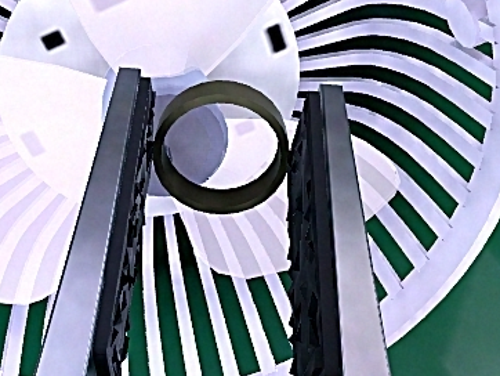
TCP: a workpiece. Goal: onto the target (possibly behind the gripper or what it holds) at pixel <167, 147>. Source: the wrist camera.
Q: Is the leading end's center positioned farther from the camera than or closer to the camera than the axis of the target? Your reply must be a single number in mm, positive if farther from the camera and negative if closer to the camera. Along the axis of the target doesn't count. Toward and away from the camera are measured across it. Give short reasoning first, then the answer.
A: Leading end at [220, 141], target at [167, 147]
Gap along the axis ≈ 10.2 mm
Pushed straight on, it lands at [212, 120]
Its miss has a component of 12.4 px closer to the camera
Scale that way ≈ 3.73 px/mm
Offset = 12.4 / 3.73 = 3.3 mm
So: -3.3

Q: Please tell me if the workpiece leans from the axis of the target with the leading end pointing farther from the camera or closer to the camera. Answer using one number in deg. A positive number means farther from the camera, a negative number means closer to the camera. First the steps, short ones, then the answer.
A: Leading end at [220, 141]
10 mm back along its center line: [220, 164]
If it were straight, that would be at [230, 164]
The difference has a component of 2.6 px closer to the camera
At about 4.14 px/mm, that's 2.6 / 4.14 = 0.6 mm
Its back end leans asin(0.6 / 10) = 3° that way, so its leading end points farther from the camera
So: 3

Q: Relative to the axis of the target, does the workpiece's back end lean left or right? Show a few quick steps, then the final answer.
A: Leading end at [220, 141]
10 mm back along its center line: [220, 164]
If it were straight, that would be at [230, 164]
The difference has a component of 9.2 px left
At about 4.91 px/mm, that's 9.2 / 4.91 = 1.9 mm
Its back end leans asin(1.9 / 10) = 11° that way, so its leading end points right
So: left

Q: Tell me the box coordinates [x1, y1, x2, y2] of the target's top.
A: [106, 90, 226, 198]

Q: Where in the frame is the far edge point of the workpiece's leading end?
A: [235, 194]

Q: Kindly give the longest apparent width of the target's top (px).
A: 123 px

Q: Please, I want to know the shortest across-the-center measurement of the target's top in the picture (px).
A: 106 px

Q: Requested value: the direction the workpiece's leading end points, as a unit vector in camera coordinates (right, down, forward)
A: [0.08, -0.48, 0.87]

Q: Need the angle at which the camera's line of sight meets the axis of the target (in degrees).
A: 29 degrees

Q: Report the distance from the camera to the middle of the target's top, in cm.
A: 14.0 cm
